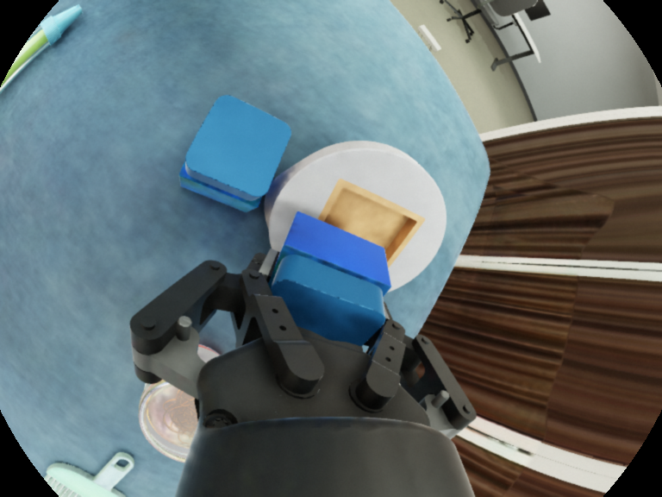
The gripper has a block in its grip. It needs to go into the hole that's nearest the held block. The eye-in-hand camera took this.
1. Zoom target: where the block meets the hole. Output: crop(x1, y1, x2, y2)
crop(200, 150, 500, 450)
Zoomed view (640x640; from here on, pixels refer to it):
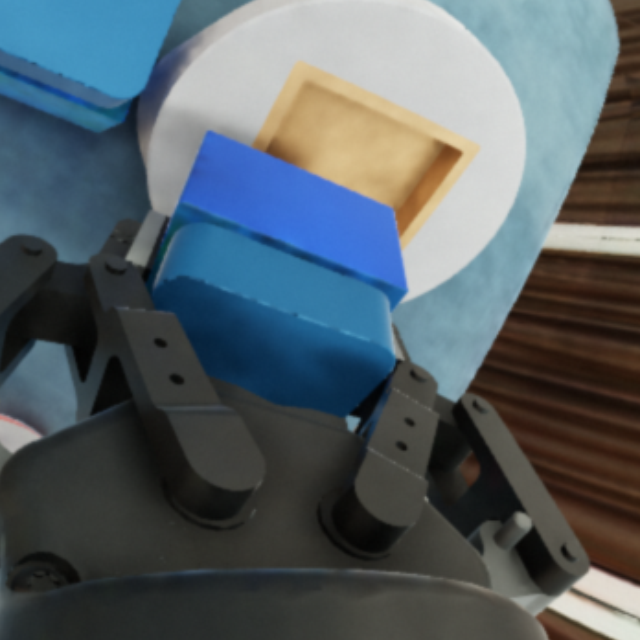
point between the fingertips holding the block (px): [255, 283]
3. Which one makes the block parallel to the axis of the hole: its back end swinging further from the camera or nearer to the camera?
further
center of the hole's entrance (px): [343, 189]
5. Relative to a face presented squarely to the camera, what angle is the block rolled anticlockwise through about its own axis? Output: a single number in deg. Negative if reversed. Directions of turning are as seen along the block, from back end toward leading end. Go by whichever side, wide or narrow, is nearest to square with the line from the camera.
-17
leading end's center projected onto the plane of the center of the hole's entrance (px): [262, 205]
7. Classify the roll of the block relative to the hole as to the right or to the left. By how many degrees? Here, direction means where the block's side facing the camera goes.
1° left
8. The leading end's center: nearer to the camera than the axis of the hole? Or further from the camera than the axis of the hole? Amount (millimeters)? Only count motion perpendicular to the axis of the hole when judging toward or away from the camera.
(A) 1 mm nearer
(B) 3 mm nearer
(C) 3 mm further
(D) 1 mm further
C
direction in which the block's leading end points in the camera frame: [0.06, -0.57, 0.82]
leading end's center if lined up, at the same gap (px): [352, 226]
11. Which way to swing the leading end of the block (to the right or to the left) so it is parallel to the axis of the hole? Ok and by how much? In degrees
5° left
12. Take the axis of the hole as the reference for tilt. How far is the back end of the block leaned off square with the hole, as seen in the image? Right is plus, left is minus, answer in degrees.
-5°
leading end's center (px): [263, 243]
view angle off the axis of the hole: 37°
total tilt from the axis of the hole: 7°
